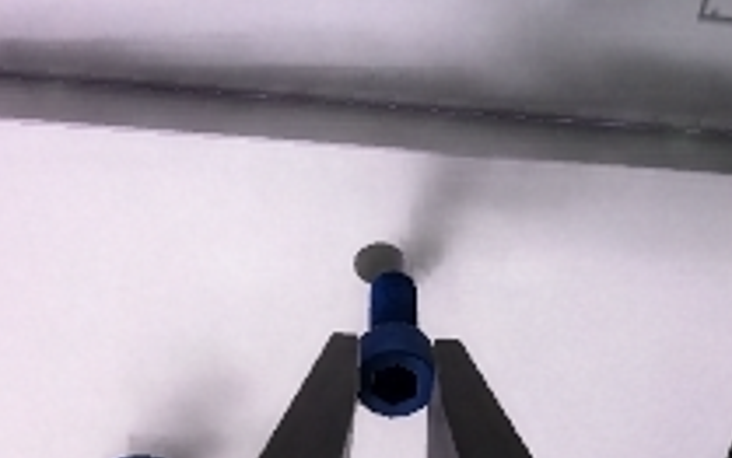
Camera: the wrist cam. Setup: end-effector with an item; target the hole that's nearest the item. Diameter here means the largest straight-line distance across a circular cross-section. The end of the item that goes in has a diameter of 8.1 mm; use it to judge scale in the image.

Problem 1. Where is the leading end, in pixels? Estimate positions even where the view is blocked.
[393, 289]

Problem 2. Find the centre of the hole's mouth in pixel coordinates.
[380, 264]

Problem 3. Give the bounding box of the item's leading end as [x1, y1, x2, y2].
[369, 268, 417, 309]

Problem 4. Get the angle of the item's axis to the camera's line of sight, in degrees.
30°

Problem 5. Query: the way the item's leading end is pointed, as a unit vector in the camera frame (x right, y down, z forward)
[-0.03, -0.54, 0.84]

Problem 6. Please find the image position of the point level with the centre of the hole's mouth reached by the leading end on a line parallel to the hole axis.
[393, 275]

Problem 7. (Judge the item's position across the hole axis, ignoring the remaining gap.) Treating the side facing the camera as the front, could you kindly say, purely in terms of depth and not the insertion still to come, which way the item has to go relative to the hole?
Toward the front

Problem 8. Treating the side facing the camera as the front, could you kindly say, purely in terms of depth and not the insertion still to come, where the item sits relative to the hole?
Behind it

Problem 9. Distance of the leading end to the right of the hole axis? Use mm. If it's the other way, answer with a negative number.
2.2

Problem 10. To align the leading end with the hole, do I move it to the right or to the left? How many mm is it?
Left, 2.2 mm

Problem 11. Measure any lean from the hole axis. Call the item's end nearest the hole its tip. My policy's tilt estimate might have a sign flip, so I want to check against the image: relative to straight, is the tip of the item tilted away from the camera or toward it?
The tip is tilted away from the camera.

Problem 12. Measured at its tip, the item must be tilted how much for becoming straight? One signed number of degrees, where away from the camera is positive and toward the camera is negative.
-6°
